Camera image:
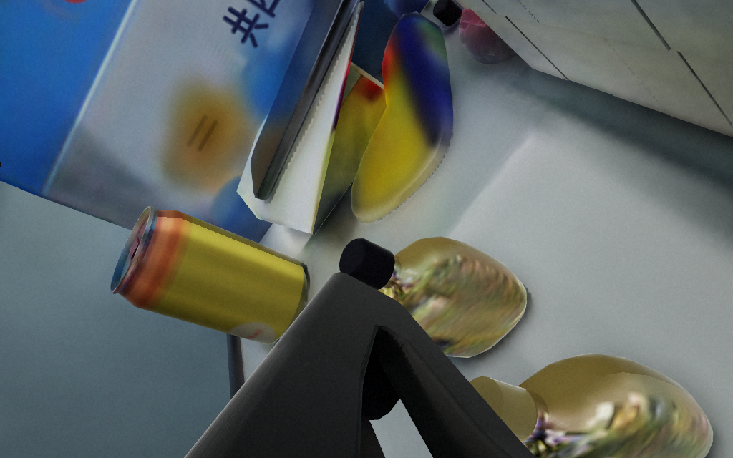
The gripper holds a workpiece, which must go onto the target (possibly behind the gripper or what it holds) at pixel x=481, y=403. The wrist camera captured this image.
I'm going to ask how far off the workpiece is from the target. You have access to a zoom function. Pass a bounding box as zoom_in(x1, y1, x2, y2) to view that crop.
zoom_in(280, 198, 540, 458)
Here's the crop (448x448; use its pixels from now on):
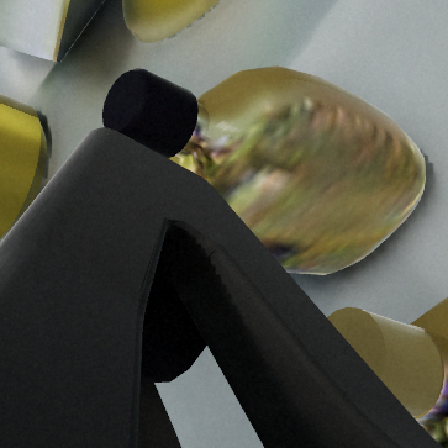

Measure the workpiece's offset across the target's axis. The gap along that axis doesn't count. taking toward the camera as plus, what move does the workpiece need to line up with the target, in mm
-4 mm

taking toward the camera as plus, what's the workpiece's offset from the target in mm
+4 mm

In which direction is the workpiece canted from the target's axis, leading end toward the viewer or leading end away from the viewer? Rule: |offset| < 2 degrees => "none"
Toward

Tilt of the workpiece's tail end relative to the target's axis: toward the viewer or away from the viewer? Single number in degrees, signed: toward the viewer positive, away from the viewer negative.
-8

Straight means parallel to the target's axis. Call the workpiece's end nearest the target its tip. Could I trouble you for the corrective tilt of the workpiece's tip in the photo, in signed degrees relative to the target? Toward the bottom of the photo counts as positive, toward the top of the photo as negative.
-6°

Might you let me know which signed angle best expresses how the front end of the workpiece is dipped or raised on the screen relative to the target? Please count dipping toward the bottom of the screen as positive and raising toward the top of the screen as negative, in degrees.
+6°
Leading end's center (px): [182, 307]
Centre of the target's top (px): [347, 354]
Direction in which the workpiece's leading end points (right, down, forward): [0.81, 0.46, 0.37]
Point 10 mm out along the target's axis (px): [291, 338]
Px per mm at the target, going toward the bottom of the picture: 8.4
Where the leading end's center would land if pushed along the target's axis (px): [372, 363]
